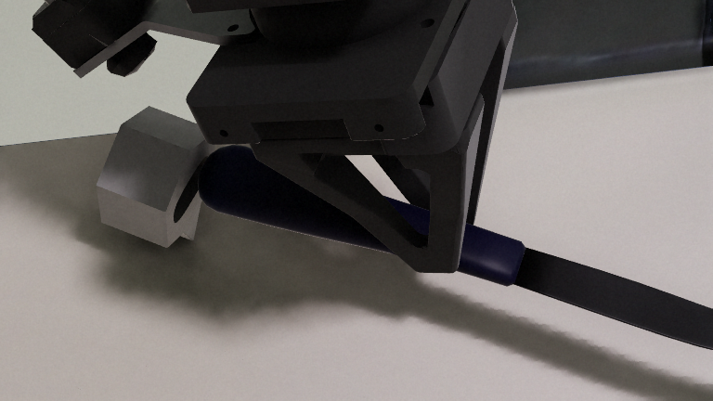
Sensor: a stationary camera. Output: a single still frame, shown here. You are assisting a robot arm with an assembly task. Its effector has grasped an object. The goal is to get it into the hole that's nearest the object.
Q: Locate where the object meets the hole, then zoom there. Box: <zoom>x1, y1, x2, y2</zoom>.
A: <zoom>180, 30, 420, 270</zoom>
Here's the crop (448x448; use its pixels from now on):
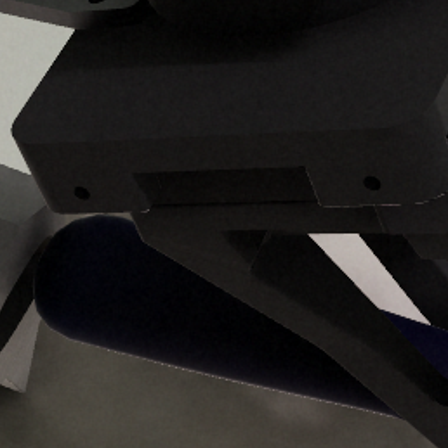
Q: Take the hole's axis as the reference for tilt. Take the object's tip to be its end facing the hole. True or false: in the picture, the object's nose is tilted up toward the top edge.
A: False
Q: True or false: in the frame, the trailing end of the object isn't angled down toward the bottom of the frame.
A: True
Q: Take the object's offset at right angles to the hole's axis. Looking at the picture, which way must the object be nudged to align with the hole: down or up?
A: Down
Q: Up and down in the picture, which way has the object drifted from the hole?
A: Up
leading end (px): [42, 261]
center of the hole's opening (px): [21, 297]
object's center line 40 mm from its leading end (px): [250, 323]
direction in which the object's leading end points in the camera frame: [-0.95, -0.28, 0.15]
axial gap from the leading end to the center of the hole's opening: 1 mm
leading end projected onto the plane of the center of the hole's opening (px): [35, 259]
